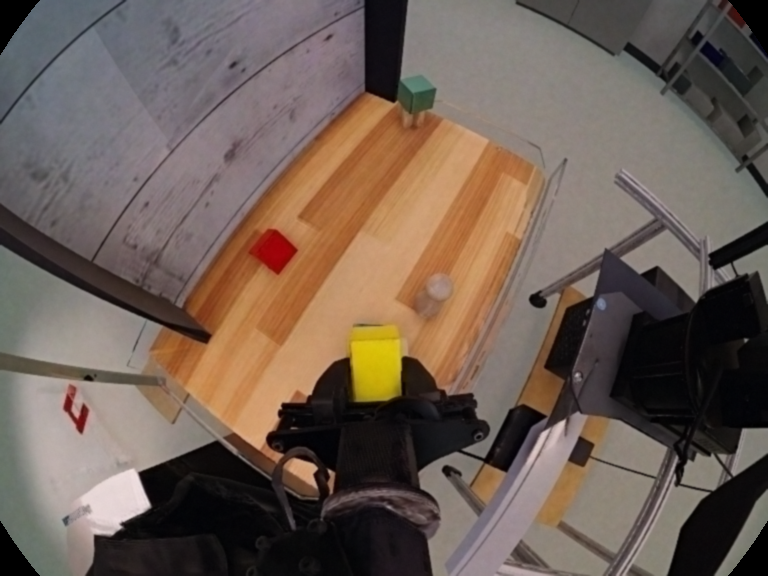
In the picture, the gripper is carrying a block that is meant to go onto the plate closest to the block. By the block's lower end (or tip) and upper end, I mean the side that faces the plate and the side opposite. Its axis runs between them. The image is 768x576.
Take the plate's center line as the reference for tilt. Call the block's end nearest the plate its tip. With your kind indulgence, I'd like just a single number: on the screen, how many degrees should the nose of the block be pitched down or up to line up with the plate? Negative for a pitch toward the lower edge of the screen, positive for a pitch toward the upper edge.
-23.7°
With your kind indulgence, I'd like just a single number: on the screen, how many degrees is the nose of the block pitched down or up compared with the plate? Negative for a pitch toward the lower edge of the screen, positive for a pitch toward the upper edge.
+23.7°
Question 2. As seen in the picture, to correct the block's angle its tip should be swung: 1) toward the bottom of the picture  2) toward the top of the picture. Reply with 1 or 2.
1
